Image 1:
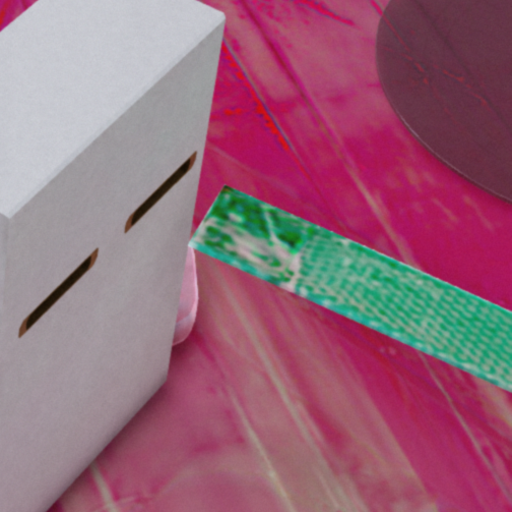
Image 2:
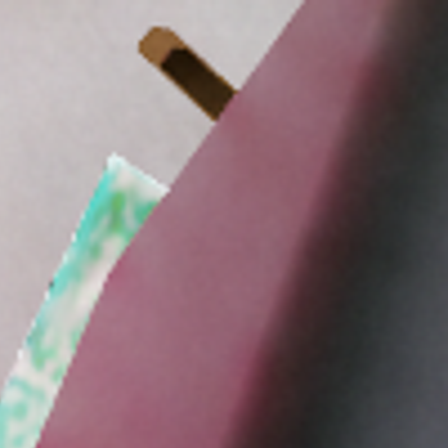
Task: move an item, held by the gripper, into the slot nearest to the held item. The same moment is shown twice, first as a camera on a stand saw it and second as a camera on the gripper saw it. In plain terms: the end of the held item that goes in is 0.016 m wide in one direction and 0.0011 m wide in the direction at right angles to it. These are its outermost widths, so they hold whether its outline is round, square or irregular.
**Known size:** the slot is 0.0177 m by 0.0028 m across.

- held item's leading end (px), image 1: (206, 214)
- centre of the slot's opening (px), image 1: (161, 191)
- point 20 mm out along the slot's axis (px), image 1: (266, 245)
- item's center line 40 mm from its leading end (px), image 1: (434, 323)
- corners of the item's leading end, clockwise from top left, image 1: (224, 184), (223, 188), (187, 245), (189, 241)
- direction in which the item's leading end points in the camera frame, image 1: [-0.88, -0.44, 0.18]
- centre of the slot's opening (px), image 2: (256, 134)
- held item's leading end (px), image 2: (199, 214)
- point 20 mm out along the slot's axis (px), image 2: (122, 322)
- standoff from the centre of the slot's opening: 8.7 mm
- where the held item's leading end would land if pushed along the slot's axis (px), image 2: (256, 135)
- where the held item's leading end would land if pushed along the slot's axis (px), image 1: (161, 191)
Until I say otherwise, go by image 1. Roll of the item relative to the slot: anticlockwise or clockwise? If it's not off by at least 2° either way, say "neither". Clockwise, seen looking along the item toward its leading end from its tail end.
neither
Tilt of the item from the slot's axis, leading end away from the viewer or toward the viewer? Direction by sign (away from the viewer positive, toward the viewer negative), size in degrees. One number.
-12
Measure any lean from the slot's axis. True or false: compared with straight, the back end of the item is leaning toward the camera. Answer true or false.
false
